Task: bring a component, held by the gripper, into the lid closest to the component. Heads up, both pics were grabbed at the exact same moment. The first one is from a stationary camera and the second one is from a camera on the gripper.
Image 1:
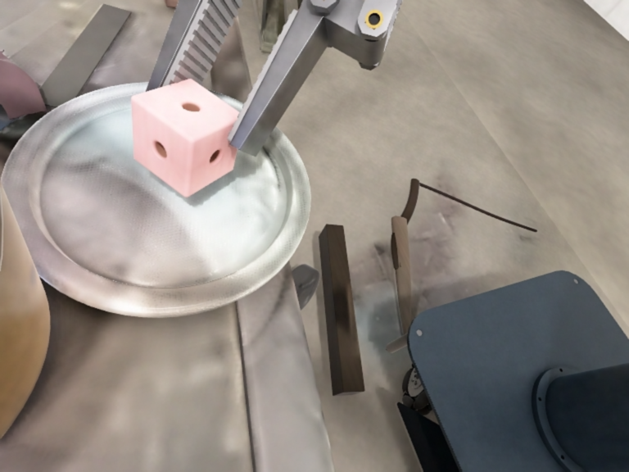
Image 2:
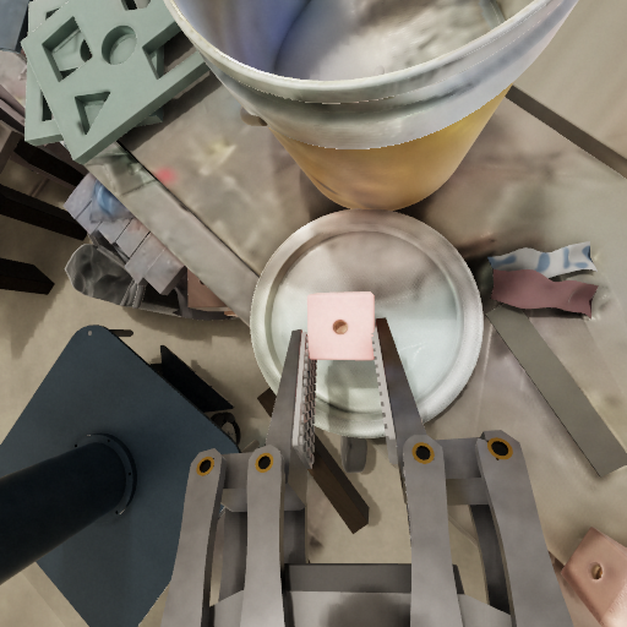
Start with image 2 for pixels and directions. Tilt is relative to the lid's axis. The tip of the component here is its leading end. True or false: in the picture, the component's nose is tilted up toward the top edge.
True
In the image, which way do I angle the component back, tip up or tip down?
Tip down
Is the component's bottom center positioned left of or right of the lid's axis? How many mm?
left, 7 mm
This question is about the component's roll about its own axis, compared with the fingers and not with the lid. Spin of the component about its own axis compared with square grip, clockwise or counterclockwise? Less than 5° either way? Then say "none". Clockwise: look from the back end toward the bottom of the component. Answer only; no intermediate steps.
clockwise
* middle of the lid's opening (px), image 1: (175, 174)
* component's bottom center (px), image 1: (185, 165)
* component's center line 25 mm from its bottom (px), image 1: (190, 115)
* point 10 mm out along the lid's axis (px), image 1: (173, 160)
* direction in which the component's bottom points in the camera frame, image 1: [-0.33, 0.62, 0.71]
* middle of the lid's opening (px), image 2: (358, 320)
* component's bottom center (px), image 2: (344, 319)
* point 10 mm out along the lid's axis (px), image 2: (357, 319)
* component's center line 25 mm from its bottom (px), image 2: (341, 326)
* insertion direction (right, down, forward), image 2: [0.19, 0.07, 0.98]
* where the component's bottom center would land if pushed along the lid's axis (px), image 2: (346, 320)
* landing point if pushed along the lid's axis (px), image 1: (186, 183)
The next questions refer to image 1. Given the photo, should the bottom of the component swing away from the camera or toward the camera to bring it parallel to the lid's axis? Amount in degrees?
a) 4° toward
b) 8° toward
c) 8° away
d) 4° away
c
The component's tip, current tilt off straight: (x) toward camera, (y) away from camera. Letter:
x
